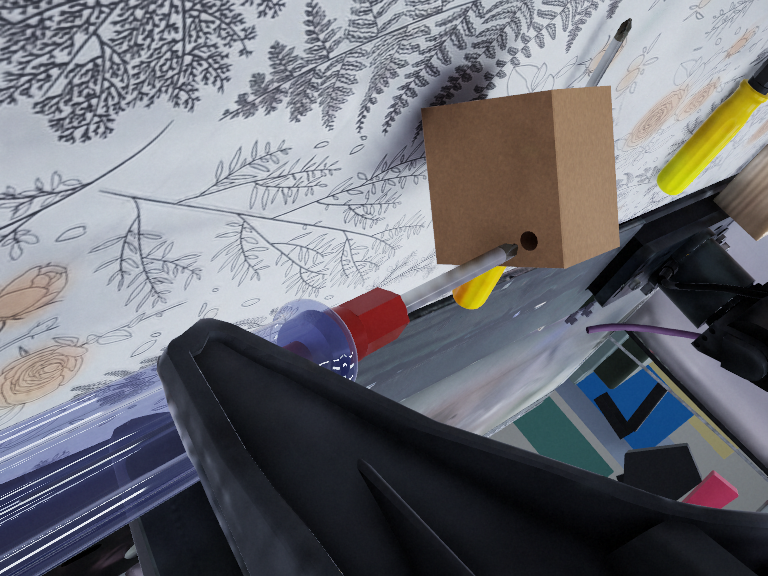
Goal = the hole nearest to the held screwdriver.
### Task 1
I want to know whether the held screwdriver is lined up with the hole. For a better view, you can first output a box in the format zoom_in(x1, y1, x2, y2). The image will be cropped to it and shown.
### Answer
zoom_in(440, 180, 570, 310)
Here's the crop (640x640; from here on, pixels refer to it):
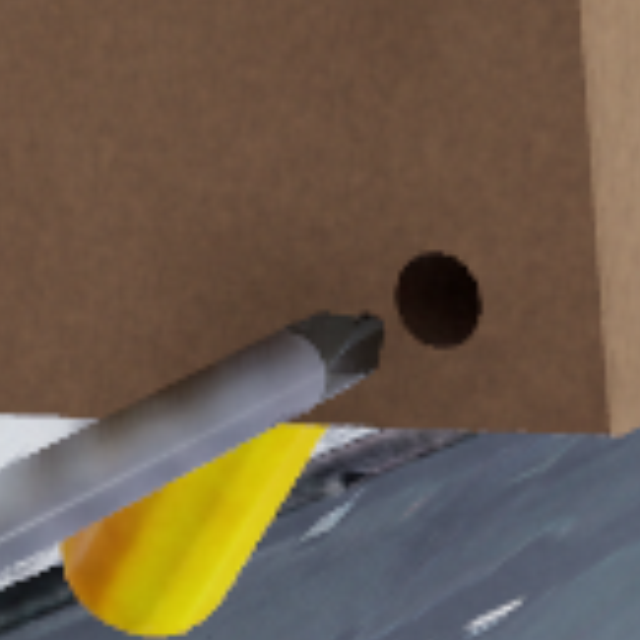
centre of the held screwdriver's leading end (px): (376, 326)
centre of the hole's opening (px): (437, 300)
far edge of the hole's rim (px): (398, 313)
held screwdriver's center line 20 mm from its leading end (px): (191, 421)
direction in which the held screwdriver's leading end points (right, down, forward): [0.61, -0.29, 0.74]
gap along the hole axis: 9.5 mm
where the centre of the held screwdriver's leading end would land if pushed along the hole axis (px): (466, 296)
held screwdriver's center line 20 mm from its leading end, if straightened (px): (168, 396)
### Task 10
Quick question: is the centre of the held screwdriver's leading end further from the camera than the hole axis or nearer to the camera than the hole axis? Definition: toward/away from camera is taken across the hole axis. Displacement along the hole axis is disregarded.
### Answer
nearer
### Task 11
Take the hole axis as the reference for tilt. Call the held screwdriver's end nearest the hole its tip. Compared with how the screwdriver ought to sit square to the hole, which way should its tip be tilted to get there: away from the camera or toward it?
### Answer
Toward it
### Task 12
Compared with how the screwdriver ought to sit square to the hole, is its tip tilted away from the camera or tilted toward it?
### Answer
Away from the camera
